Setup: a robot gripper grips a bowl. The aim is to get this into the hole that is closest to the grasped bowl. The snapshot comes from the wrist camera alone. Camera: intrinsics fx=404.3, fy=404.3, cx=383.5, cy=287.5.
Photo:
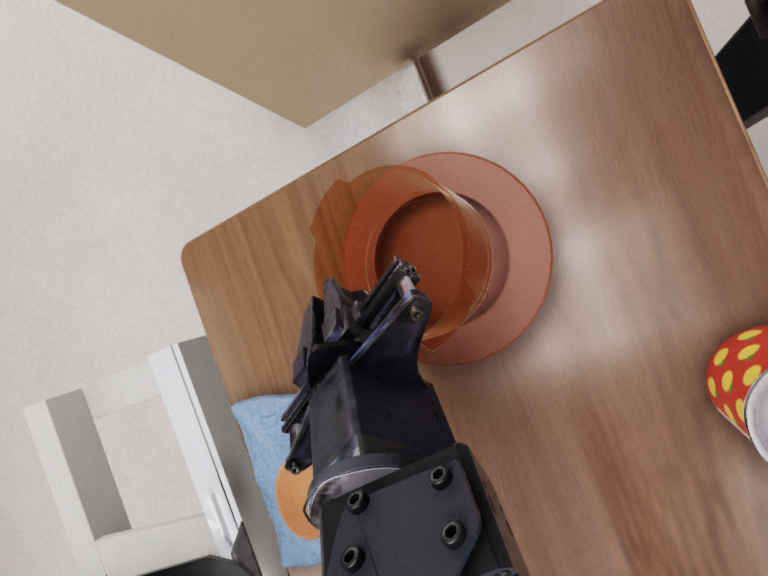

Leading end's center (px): (422, 263)
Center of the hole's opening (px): (437, 261)
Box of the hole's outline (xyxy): [375, 192, 509, 328]
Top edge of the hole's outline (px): (438, 191)
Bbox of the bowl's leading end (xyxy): [364, 190, 494, 335]
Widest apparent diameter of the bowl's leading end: 147 px
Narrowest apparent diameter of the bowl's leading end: 129 px
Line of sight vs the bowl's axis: 29°
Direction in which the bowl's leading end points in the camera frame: [0.56, 0.01, 0.83]

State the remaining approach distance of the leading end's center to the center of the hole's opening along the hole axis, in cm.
Unclear when looking along the axis: about 1.80 to 4.40 cm. A look from the side would settle it.
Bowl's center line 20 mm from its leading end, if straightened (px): (411, 264)

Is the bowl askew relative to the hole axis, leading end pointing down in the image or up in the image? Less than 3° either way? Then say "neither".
Down

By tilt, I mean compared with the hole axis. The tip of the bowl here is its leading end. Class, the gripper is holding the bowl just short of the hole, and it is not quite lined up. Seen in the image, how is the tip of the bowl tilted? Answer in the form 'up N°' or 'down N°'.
down 5°
